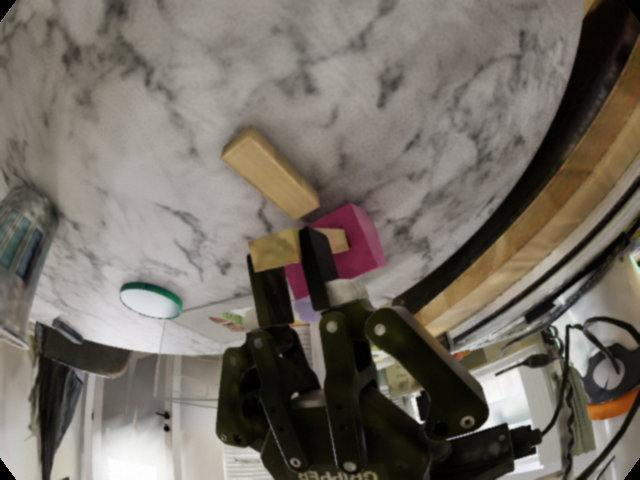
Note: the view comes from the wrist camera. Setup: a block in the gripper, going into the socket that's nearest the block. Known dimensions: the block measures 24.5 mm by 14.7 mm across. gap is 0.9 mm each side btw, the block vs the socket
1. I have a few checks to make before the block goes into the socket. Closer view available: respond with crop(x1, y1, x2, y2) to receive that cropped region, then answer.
crop(240, 200, 370, 330)
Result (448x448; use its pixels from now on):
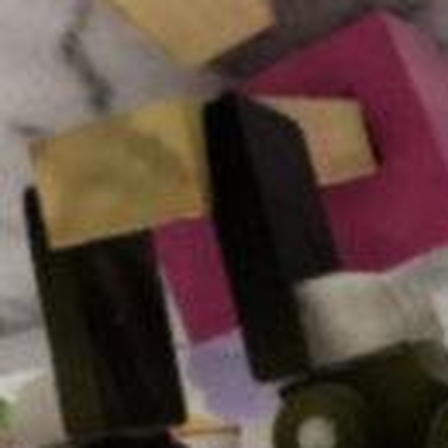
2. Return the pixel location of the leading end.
(311, 150)
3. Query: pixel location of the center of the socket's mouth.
(312, 150)
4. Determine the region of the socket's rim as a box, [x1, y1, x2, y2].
[245, 86, 384, 211]
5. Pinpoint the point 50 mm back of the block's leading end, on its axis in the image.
(196, 165)
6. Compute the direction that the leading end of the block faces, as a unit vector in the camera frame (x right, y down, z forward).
[0.38, -0.03, 0.92]
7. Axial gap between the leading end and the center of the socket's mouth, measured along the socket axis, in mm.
4.7 mm
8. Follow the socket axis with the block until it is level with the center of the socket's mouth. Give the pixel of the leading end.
(319, 150)
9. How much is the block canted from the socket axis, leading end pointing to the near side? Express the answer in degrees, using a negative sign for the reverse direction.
-1
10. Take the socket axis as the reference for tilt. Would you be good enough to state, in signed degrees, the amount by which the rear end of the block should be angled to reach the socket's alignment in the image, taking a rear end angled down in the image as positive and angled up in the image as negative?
-3°
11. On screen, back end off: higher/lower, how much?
Lower, 3°
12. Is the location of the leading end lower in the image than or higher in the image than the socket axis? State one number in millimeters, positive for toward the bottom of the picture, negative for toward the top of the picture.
0.0
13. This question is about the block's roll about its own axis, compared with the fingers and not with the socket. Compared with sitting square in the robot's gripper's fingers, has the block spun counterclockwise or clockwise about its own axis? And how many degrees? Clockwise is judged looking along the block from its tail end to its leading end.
Clockwise, 7°
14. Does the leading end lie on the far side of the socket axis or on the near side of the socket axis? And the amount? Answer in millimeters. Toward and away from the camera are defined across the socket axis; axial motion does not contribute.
Near side, 1.6 mm
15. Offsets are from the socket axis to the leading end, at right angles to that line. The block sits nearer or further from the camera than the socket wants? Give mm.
Nearer, 1.6 mm.
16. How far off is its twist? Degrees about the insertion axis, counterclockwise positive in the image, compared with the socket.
-10
